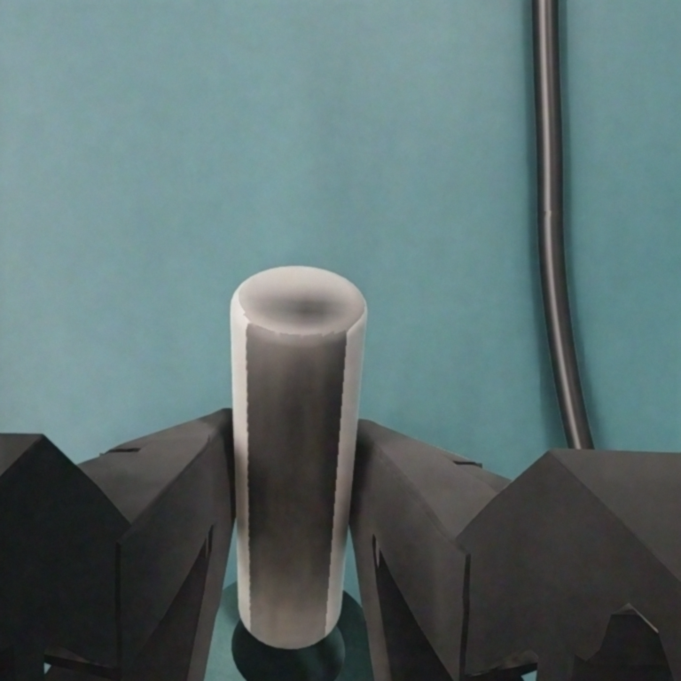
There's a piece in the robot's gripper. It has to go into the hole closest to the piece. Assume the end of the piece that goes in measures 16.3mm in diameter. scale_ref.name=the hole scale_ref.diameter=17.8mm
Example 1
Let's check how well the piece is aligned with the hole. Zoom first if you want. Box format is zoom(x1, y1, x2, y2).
zoom(40, 271, 450, 681)
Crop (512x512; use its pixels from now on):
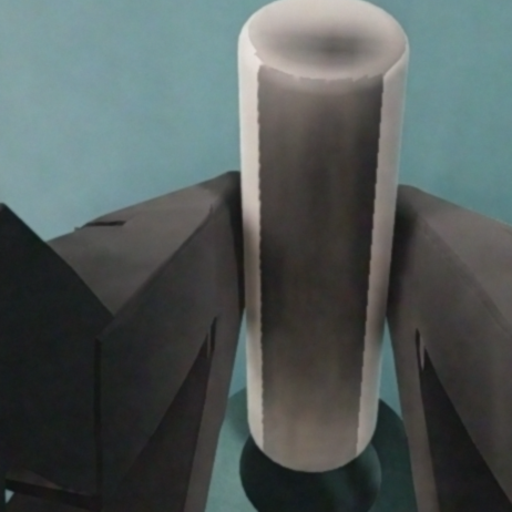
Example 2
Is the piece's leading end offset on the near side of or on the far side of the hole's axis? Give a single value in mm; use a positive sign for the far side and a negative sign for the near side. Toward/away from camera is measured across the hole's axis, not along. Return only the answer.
4
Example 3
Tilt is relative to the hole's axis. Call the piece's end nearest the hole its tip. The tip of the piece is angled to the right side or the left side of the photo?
It is angled to the right side.
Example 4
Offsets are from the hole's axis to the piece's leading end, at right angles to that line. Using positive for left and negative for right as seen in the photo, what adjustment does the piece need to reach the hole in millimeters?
-1 mm
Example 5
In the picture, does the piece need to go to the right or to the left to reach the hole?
It needs to go to the right.
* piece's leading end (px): (312, 422)
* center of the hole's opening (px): (310, 468)
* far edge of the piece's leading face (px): (323, 372)
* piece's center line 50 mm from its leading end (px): (326, 105)
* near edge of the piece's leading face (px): (300, 478)
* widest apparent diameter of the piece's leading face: 126 px
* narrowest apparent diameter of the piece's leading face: 105 px
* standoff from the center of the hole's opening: 3 mm
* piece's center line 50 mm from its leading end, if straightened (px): (377, 112)
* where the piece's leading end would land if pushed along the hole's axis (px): (309, 436)
